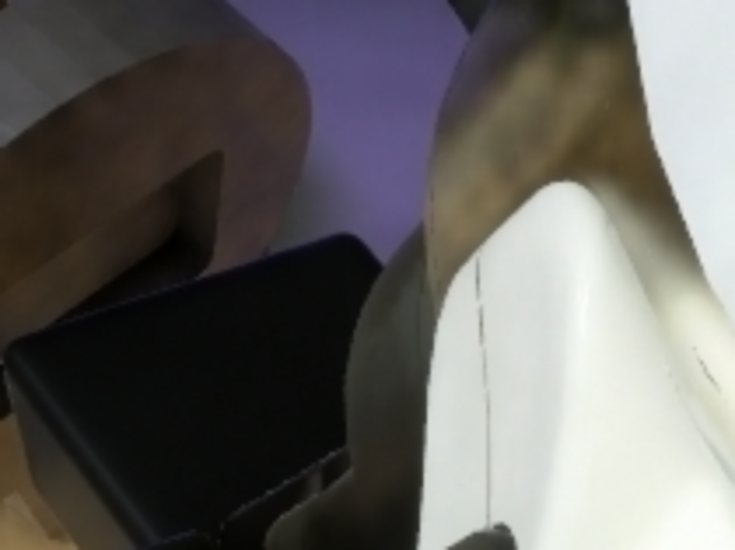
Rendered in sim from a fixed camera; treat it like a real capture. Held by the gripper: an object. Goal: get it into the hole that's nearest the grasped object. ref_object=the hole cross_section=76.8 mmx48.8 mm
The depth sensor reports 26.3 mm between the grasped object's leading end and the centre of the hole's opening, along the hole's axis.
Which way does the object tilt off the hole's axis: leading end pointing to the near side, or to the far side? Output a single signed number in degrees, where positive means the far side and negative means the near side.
+18
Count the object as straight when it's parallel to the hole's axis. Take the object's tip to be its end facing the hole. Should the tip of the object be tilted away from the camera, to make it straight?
No
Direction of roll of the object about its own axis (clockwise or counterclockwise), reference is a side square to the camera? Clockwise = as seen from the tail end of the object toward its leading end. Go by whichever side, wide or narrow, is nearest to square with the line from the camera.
clockwise
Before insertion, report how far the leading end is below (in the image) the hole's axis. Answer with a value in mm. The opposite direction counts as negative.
-5.9
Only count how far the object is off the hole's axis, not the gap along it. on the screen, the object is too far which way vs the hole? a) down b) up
b
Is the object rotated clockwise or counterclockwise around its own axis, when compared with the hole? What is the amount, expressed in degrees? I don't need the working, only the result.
2° clockwise
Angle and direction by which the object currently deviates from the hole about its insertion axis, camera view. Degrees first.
2° clockwise
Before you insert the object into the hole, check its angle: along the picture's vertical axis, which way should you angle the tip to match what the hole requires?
Down
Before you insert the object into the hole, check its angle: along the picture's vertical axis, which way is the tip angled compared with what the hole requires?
Up
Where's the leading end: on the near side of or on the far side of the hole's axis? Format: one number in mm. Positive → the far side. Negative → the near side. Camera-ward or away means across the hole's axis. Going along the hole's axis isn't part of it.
-11.5
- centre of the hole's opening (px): (86, 300)
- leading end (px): (190, 349)
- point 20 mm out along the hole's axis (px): (162, 362)
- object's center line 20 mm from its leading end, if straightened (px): (266, 412)
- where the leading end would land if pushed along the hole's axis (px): (88, 265)
